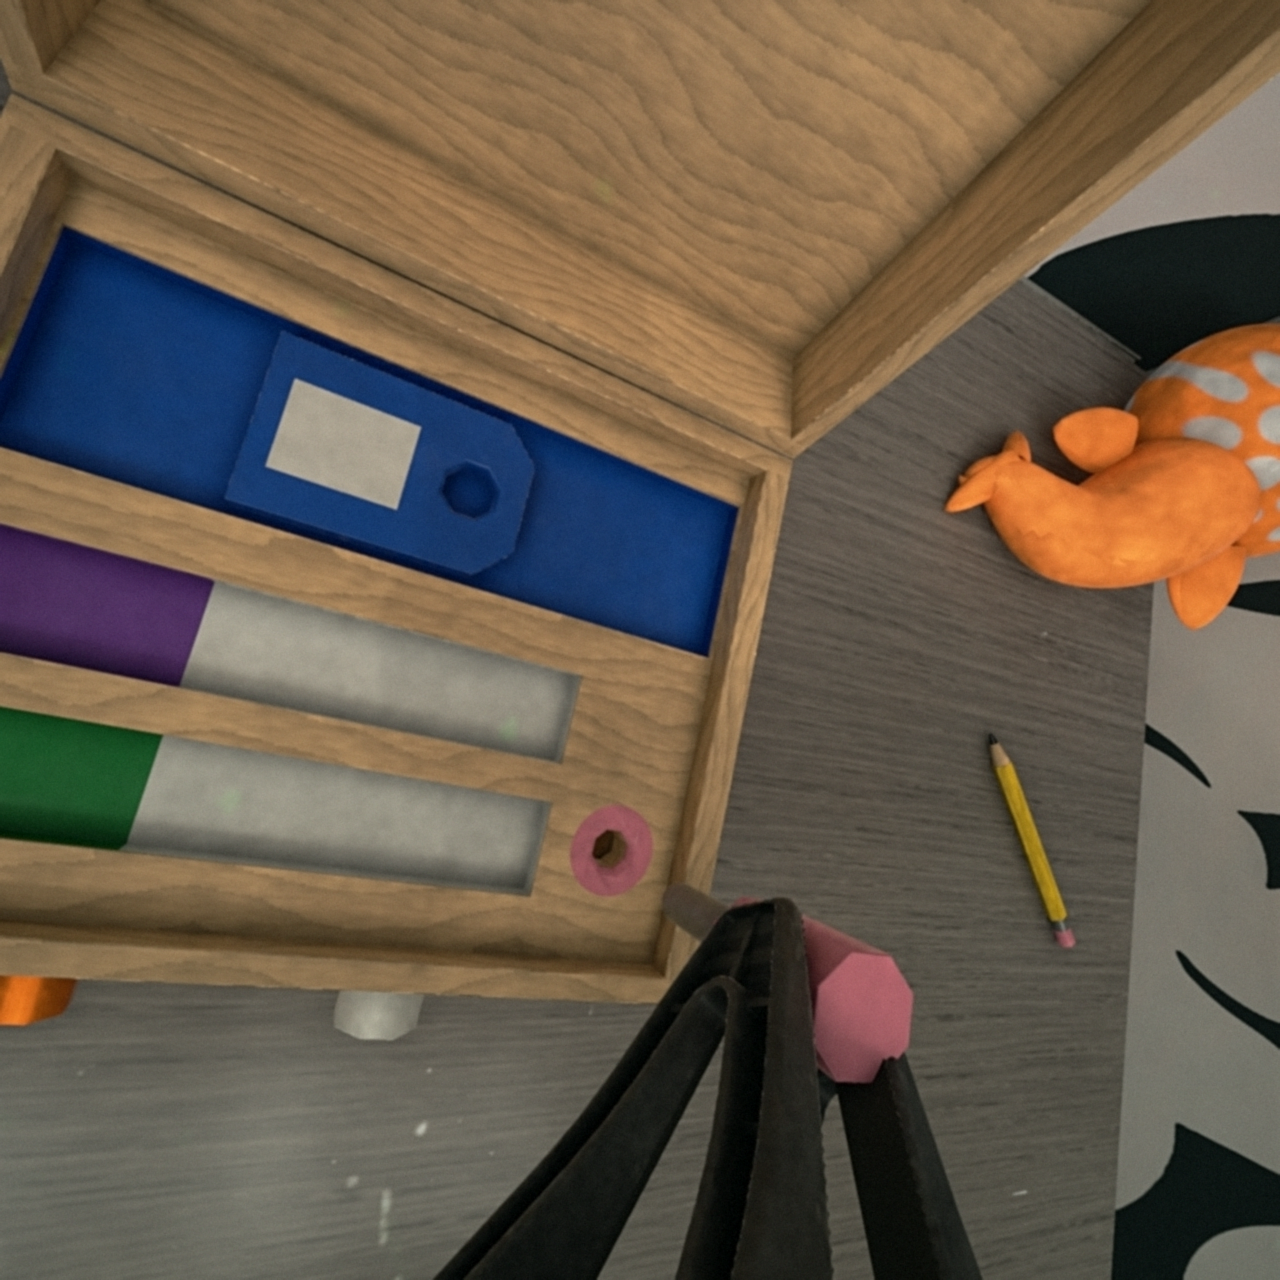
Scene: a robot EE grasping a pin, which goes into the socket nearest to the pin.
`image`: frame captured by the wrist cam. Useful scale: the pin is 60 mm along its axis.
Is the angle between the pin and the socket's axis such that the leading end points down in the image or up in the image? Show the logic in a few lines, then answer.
Leading end at [672, 898]
50 mm back along its center line: [816, 987]
If it were straight, that would be at [837, 1008]
The difference has a component of 25.8 px up in the image
At about 7.4 px/mm, that's 25.8 / 7.4 = 3.5 mm
Its rear end leans asin(3.5 / 50) = 4° that way, so its leading end points down in the image
So: down
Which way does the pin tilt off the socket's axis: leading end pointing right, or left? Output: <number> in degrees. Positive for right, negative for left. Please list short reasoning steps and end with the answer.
Leading end at [672, 898]
50 mm back along its center line: [816, 987]
If it were straight, that would be at [837, 1008]
The difference has a component of 20.4 px left
At about 5.82 px/mm, that's 20.4 / 5.82 = 3.5 mm
Its rear end leans asin(3.5 / 50) = 4° that way, so its leading end points right
So: 4
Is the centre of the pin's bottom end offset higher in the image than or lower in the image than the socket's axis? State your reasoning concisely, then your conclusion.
Leading end at [672, 898], socket at [612, 850]
Gap along the axis ≈ 26.1 mm
Pushed straight in, it lands at [623, 865]
Its miss has a component of 16.4 px down in the image
Scale that way ≈ 4.12 px/mm
Offset = 16.4 / 4.12 = 4.0 mm
So: lower
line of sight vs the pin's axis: 27°
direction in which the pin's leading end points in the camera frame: [-0.35, 0.13, 0.93]
